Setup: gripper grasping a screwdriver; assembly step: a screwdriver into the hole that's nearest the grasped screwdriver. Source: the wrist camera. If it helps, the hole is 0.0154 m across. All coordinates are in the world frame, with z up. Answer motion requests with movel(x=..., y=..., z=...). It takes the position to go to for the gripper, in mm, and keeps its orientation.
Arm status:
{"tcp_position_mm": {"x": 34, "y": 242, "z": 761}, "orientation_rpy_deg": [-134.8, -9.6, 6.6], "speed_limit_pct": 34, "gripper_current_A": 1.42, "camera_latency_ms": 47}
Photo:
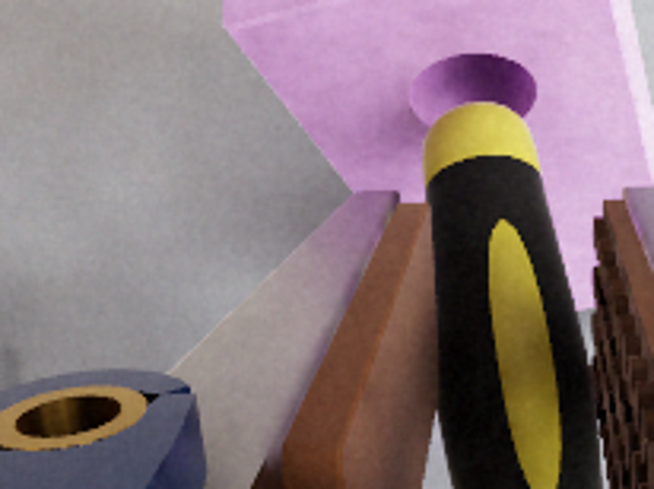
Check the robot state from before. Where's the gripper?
{"x": 34, "y": 242, "z": 761}
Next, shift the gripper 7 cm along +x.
movel(x=104, y=242, z=761)
